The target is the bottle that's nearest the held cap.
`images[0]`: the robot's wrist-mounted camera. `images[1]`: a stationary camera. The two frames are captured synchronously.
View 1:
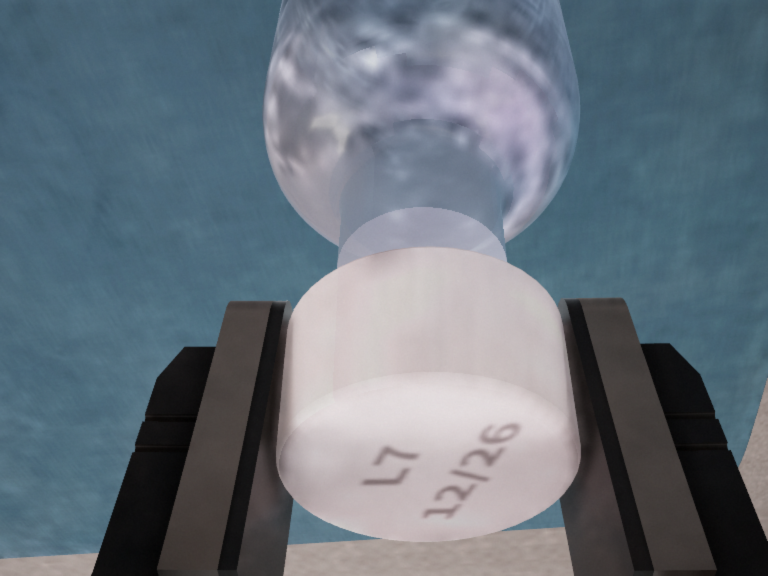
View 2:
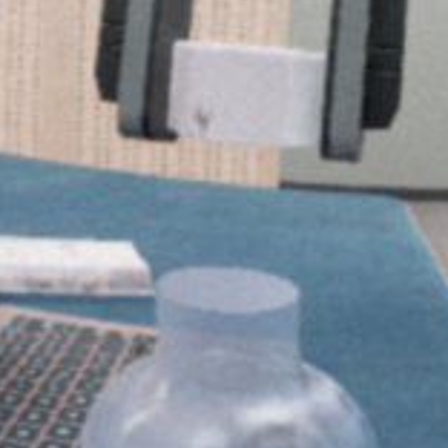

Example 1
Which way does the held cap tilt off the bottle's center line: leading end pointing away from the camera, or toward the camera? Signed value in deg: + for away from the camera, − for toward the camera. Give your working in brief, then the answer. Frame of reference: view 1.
Leading end at (424, 343)
10 mm back along its center line: (426, 414)
If it were straight, that would be at (426, 414)
The difference has a component of 0.6 px away from the camera
At about 5.33 px/mm, that's 0.6 / 5.33 = 0.1 mm
Its tail end leans asin(0.1 / 10) = 1° that way, so its leading end points toward the camera
Answer: -1

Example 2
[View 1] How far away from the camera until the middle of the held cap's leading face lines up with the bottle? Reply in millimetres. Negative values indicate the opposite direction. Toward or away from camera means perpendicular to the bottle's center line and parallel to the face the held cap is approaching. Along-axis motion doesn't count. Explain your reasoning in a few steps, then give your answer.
View 1: leading end at (424, 343), bottle at (422, 272)
View 2: leading end at (248, 133), bottle at (228, 287)
Let g be the gap along the axis, d the offset away from view 1's camera, and s the offset to the right in view 1
s ≈ 0.0 mm
In view 1 it looks 8.4 mm out along the axis: 0.71 g + 0.7 d = 8.4
In view 2 it looks 30.8 mm out along the axis: 0.95 g - 0.32 d - 0.06 s = 30.8
Solving: g = 27.2 mm, d = -15.6 mm
Answer: 15.6
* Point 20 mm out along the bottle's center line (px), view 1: (424, 375)
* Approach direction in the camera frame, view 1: [0.01, -0.72, 0.69]
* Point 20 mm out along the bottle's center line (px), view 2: (231, 183)
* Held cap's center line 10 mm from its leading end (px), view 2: (252, 84)
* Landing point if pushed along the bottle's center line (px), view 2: (243, 264)
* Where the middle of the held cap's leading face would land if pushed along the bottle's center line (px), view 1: (420, 193)
